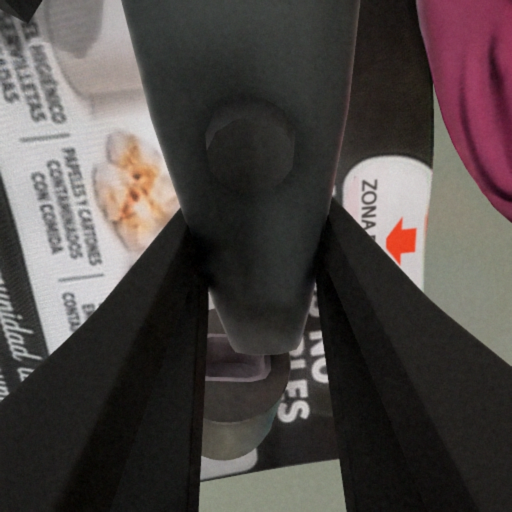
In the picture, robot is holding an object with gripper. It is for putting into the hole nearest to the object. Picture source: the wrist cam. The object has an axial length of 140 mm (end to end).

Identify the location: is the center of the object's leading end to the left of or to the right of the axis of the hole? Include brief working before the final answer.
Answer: Leading end at (265, 341), hole at (229, 356)
Gap along the axis ≈ 4.9 mm
Pushed straight in, it lands at (264, 348)
Its miss has a component of 33.0 px to the right
Scale that way ≈ 2.63 px/mm
Offset = 33.0 / 2.63 = 12.5 mm
So: Right

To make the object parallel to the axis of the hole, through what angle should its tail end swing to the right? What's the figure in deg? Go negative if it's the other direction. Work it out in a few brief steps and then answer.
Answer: Leading end at (265, 341)
50 mm back along its center line: (261, 264)
If it were straight, that would be at (289, 241)
The difference has a component of 24.9 px to the left
At about 3.93 px/mm, that's 24.9 / 3.93 = 6.3 mm
Its tail end leans asin(6.3 / 50) = 7° that way, so its leading end points to the right
So: 7

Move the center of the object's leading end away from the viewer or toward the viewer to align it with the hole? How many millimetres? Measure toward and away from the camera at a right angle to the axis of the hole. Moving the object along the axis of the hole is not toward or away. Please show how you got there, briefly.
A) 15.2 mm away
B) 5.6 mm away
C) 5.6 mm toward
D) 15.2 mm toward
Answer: Leading end at (265, 341), hole at (229, 356)
Gap along the axis ≈ 4.9 mm
Pushed straight in, it lands at (264, 348)
Its miss has a component of 13.4 px away from the viewer
Scale that way ≈ 2.4 px/mm
Offset = 13.4 / 2.4 = 5.6 mm
So: C

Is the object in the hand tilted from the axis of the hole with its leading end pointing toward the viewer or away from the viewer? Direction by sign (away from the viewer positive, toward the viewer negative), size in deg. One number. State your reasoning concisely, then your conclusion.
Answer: If it were straight, the object would be seen about 32° from end-on
It's seen about 22° from end-on
Its tail end leans 32 - 22 = 10° toward the viewer, so its leading end points away from the viewer
So: 10
